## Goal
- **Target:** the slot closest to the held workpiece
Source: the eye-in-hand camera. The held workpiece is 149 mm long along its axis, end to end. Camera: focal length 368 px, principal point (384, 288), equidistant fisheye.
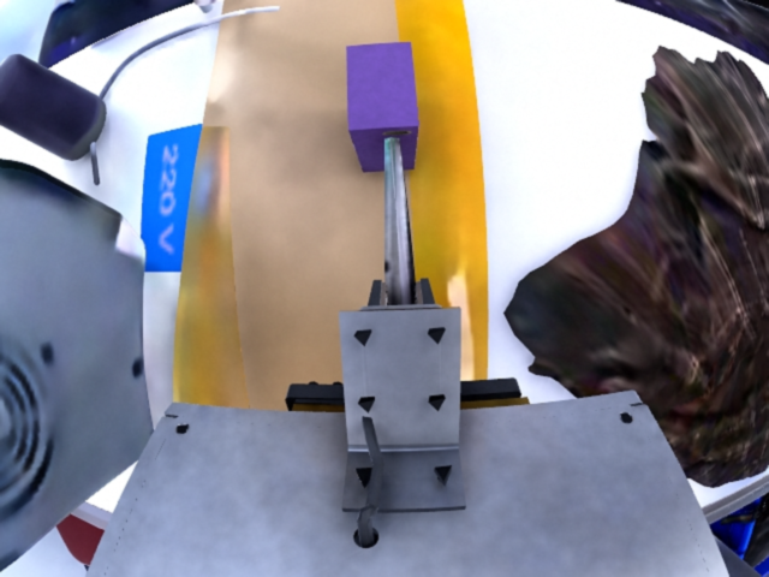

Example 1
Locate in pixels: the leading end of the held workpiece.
(392, 137)
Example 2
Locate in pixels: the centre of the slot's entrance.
(396, 133)
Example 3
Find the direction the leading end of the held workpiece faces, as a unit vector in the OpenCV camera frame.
[-0.05, -0.99, -0.09]
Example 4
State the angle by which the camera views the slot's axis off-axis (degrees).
67
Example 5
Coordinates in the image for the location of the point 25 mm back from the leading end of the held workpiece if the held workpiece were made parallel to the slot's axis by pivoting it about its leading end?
(394, 183)
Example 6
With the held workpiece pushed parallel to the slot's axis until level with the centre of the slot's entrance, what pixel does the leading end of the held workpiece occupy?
(391, 133)
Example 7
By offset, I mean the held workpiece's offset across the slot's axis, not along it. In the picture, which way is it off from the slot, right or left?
left
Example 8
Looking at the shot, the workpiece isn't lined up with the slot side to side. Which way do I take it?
Right
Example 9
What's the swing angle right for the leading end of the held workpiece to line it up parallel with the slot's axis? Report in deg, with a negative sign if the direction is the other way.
0
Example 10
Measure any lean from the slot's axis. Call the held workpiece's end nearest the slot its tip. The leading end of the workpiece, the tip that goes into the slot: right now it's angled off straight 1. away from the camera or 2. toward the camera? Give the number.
2
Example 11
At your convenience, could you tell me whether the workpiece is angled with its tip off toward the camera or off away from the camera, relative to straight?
Toward
